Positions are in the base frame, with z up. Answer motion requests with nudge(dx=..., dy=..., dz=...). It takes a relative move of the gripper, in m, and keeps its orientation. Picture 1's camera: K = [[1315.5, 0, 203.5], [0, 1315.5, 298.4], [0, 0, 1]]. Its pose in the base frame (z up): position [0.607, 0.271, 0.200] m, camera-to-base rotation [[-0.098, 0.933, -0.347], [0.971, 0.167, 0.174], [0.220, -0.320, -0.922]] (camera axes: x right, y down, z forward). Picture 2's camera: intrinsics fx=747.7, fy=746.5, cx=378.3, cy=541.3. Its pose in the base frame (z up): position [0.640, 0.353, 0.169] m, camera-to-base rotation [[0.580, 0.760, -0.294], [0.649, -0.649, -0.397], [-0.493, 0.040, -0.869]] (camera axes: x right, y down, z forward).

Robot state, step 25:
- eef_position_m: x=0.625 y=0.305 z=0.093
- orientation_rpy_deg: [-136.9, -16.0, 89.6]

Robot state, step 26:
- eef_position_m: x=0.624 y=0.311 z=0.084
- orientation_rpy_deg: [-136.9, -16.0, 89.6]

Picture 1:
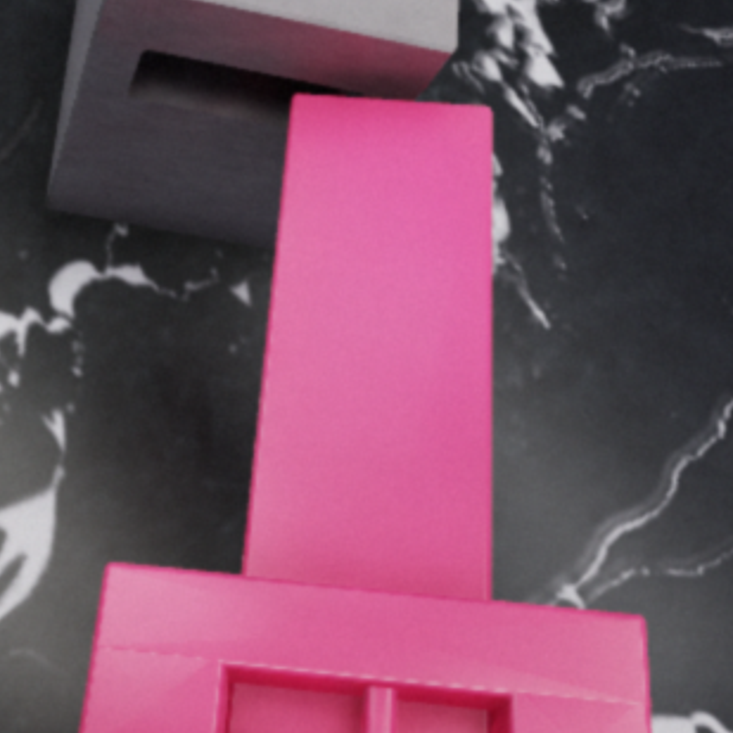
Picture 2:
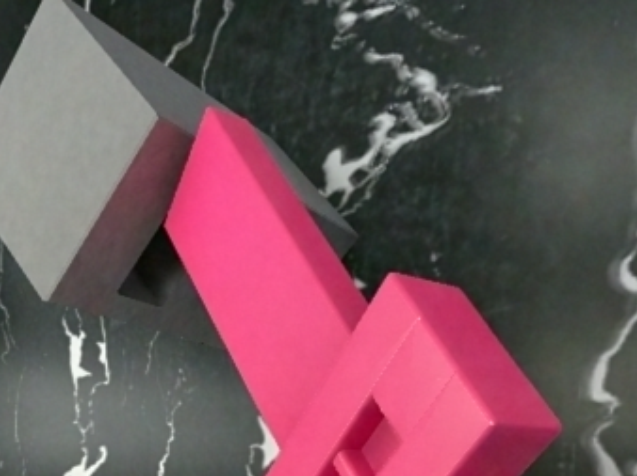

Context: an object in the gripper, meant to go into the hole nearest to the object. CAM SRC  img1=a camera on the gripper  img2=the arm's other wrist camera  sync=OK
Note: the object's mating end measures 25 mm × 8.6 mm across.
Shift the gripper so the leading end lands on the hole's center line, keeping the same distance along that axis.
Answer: nudge(dx=0.000, dy=-0.017, dz=-0.008)
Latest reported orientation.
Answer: [-136.9, -16.0, 89.6]
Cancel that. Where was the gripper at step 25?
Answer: x=0.625 y=0.305 z=0.093
